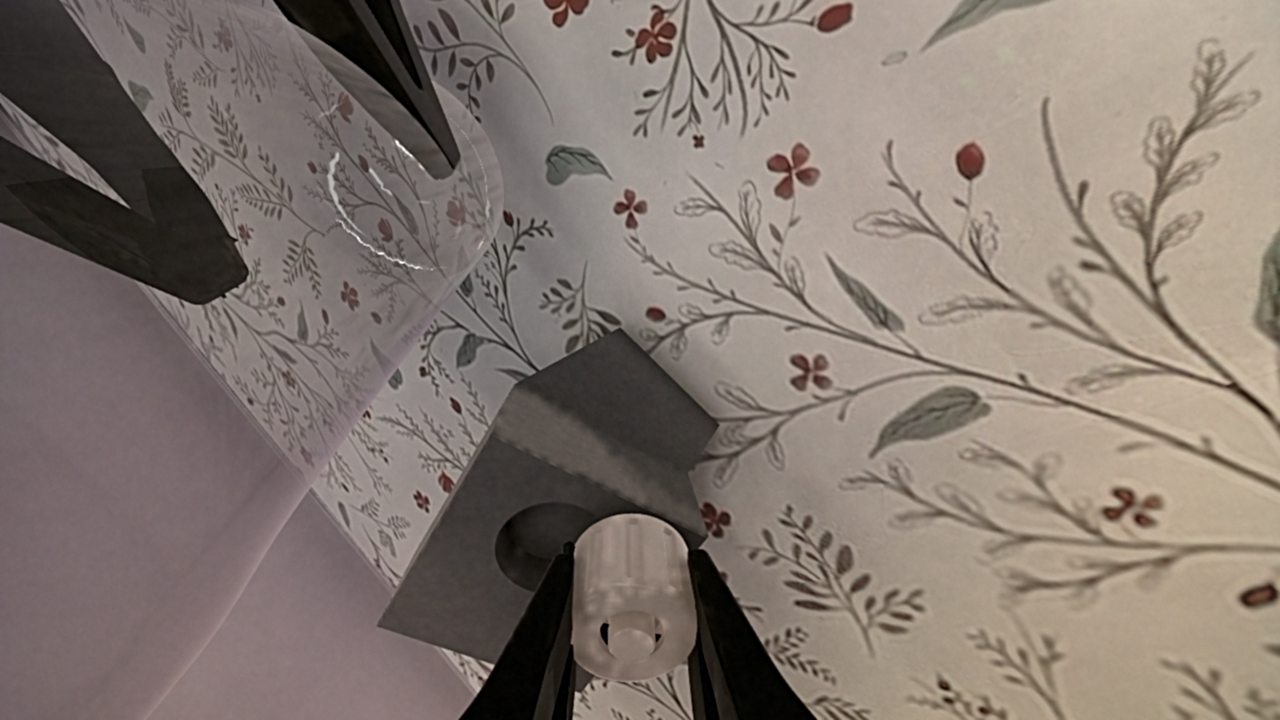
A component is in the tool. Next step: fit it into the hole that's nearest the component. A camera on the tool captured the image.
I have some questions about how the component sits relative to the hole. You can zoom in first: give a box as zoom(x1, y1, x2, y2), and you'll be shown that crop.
zoom(390, 260, 850, 720)
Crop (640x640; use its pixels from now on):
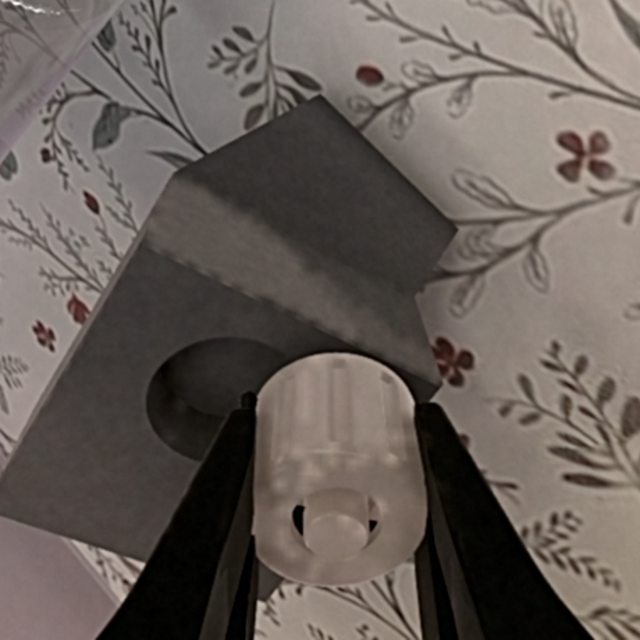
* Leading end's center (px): [334, 421]
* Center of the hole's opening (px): [228, 404]
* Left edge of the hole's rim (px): [145, 406]
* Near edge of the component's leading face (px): [337, 352]
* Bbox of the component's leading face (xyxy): [251, 352, 415, 483]
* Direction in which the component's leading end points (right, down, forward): [-0.04, -0.32, 0.95]
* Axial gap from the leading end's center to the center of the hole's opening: 6.1 mm
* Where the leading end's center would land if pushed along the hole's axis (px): [331, 394]
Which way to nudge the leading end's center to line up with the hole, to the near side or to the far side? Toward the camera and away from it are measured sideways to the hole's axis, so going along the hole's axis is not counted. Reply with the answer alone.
Far side
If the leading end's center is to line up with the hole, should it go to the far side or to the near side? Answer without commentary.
Far side
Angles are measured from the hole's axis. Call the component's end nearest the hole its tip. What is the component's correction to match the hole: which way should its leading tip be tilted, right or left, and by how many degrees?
Left, 3 degrees
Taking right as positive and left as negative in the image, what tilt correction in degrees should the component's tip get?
-3°
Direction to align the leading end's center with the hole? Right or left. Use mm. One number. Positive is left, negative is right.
+18.4
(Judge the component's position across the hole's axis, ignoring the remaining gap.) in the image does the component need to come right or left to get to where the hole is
left
